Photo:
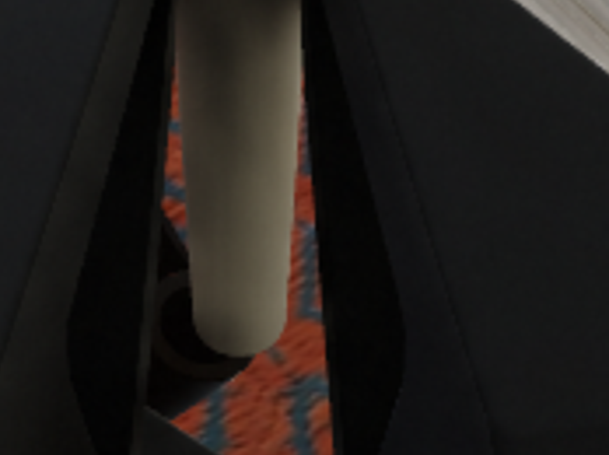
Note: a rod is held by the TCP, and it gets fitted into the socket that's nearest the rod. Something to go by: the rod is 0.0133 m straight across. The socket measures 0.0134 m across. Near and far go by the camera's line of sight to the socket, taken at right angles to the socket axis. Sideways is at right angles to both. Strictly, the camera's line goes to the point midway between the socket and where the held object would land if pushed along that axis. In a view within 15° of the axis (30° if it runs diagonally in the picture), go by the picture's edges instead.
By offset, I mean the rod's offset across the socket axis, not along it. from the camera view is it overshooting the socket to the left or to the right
to the right
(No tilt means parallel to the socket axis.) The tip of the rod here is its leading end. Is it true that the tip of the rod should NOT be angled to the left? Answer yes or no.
no
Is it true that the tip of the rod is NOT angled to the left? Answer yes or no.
yes
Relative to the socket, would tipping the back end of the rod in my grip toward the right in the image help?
Yes
